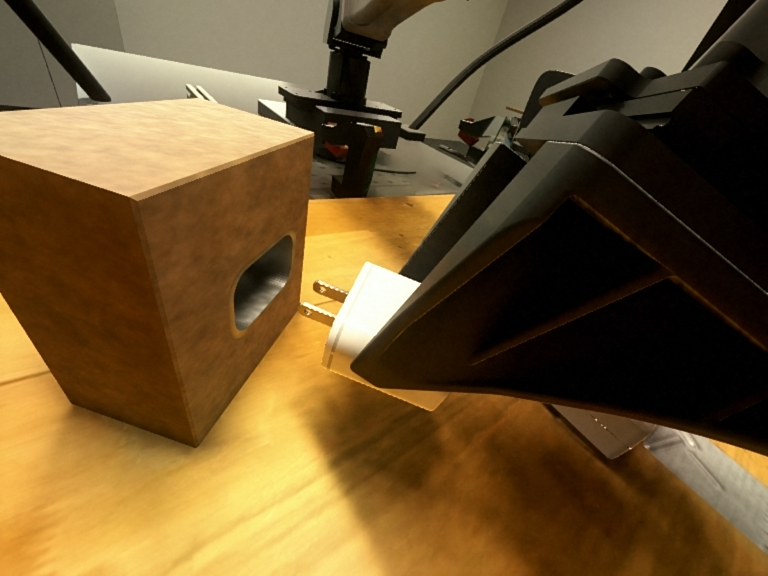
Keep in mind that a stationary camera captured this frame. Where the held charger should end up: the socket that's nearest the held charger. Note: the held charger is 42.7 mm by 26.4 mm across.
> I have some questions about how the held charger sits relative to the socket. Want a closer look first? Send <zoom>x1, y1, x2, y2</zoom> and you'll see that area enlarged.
<zoom>160, 110, 470, 420</zoom>
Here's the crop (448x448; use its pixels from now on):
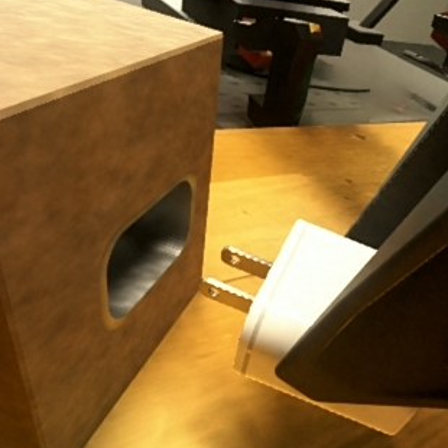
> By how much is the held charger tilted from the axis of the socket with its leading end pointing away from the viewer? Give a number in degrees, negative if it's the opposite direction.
-2
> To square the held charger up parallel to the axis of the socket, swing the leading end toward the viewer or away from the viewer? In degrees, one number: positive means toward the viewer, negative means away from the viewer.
-2
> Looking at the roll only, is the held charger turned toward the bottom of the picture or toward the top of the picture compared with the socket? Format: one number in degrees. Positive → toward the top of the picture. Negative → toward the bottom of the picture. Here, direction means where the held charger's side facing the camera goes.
-9
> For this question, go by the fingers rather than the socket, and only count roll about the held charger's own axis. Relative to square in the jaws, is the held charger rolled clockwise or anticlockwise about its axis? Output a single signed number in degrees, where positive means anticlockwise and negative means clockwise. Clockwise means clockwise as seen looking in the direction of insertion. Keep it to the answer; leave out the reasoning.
16
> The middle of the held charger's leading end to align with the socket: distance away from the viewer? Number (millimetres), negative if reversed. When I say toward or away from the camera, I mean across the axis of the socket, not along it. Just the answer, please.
5.2
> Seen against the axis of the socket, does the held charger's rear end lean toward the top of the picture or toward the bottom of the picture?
Down
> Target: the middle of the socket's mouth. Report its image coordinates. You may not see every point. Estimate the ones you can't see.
(155, 245)
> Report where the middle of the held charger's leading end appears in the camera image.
(211, 267)
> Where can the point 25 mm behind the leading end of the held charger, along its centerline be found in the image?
(299, 303)
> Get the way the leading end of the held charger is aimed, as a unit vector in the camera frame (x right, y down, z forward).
[-0.93, -0.37, 0.01]
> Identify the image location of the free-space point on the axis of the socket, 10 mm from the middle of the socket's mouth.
(188, 256)
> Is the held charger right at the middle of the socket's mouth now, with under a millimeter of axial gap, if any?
No
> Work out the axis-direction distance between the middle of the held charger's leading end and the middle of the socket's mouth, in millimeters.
18.5 mm
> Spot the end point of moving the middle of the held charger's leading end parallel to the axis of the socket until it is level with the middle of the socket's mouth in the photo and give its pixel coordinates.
(146, 246)
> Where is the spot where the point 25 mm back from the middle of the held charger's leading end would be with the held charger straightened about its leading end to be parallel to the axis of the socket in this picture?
(301, 297)
